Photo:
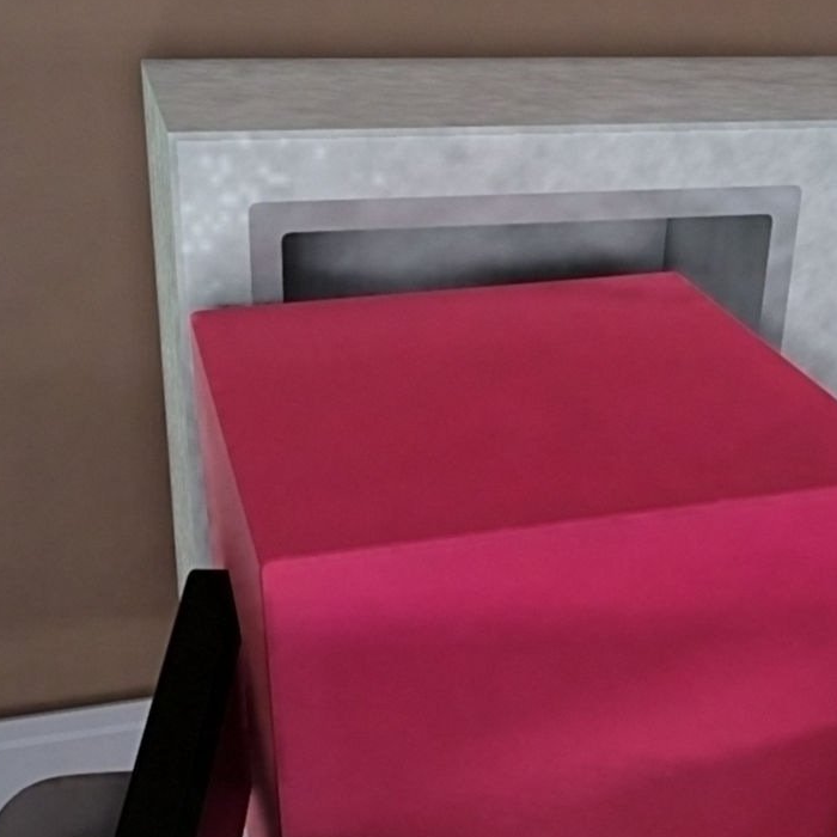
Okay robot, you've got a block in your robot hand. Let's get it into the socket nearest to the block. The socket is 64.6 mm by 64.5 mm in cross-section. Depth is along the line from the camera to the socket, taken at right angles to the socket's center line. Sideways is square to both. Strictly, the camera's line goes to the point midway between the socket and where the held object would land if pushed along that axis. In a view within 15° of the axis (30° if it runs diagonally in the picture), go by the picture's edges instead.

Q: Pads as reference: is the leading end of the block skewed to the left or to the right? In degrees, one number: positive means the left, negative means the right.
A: 17
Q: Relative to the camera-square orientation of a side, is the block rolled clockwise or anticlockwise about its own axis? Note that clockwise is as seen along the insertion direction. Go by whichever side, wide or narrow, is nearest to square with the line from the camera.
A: Clockwise
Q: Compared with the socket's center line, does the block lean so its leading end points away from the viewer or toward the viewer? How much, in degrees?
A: 0°
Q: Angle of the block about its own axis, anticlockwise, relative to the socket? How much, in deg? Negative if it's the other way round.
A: 2
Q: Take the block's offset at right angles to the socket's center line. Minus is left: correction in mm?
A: 13 mm
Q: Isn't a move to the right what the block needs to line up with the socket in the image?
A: Yes
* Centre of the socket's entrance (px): (528, 456)
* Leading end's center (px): (447, 512)
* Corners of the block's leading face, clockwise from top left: (187, 309), (678, 269), (652, 672), (228, 742)
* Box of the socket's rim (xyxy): [280, 213, 773, 688]
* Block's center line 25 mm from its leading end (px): (499, 607)
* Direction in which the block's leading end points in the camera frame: [-0.30, -0.43, 0.85]
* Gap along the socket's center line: 4 mm
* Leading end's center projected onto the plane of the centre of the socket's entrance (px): (440, 499)
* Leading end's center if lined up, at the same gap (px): (536, 467)
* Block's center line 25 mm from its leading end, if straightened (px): (500, 608)
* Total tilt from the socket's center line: 0°
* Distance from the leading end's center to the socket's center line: 13 mm
